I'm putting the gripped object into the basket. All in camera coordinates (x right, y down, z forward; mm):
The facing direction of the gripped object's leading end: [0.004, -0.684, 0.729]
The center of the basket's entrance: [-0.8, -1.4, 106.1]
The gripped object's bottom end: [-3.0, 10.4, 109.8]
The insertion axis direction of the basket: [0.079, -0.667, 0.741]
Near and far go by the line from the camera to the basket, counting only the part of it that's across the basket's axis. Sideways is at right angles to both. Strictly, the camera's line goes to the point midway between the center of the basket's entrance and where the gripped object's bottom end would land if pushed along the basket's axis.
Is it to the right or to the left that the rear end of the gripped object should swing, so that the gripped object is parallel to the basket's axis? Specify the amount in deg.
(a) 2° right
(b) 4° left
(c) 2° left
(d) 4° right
b
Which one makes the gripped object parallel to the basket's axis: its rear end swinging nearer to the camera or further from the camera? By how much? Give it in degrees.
Nearer, 1°
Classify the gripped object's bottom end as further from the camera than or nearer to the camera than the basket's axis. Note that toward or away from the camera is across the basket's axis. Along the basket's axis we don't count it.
Further
